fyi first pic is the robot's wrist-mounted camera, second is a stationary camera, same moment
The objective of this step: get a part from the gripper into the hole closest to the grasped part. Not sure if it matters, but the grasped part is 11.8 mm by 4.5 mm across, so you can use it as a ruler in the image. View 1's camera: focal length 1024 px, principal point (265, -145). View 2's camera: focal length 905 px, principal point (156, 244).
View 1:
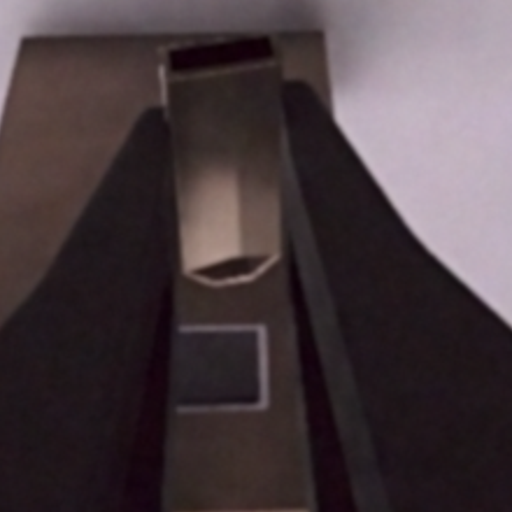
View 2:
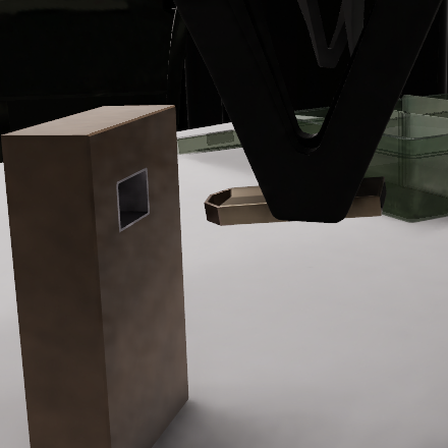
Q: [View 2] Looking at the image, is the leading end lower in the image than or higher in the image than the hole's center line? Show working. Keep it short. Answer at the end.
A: Leading end at (208, 207), hole at (133, 198)
Gap along the axis ≈ 19.6 mm
Pushed straight in, it lands at (125, 205)
Its miss has a component of 6.9 px down in the image
Scale that way ≈ 4.37 px/mm
Offset = 6.9 / 4.37 = 1.6 mm
So: lower
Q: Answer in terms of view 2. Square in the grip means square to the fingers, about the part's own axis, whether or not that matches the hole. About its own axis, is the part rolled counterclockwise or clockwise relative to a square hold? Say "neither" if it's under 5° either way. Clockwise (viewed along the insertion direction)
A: counterclockwise
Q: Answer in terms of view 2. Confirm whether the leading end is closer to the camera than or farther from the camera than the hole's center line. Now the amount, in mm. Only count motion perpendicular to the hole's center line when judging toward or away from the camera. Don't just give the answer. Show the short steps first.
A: View 2: leading end at (208, 207), hole at (133, 198)
View 1: leading end at (230, 267), hole at (191, 367)
Let g be the gap along the axis, d the offset away from view 2's camera, and s the offset downward in view 2
s ≈ 1.6 mm
In view 2 it looks 16.3 mm out along the axis: 0.93 g + 0.37 d = 16.3
In view 1 it looks 5.4 mm across the axis (right is positive): -0.95 d + 0.3 s = 5.4
Solving: g = 19.6 mm, d = -5.2 mm
So: closer, 5.2 mm
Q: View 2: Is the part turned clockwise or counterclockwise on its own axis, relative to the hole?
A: counterclockwise
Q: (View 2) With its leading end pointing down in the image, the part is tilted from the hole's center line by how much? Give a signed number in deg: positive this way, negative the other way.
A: 5
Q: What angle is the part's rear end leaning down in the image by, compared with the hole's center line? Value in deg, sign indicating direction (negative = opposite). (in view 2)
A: -5
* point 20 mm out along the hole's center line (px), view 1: (185, 269)
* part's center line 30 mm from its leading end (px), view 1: (223, 103)
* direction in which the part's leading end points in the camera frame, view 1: [0.01, 0.80, 0.60]
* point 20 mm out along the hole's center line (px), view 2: (216, 200)
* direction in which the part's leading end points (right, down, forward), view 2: [-0.93, 0.05, 0.35]
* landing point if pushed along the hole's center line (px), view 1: (233, 363)
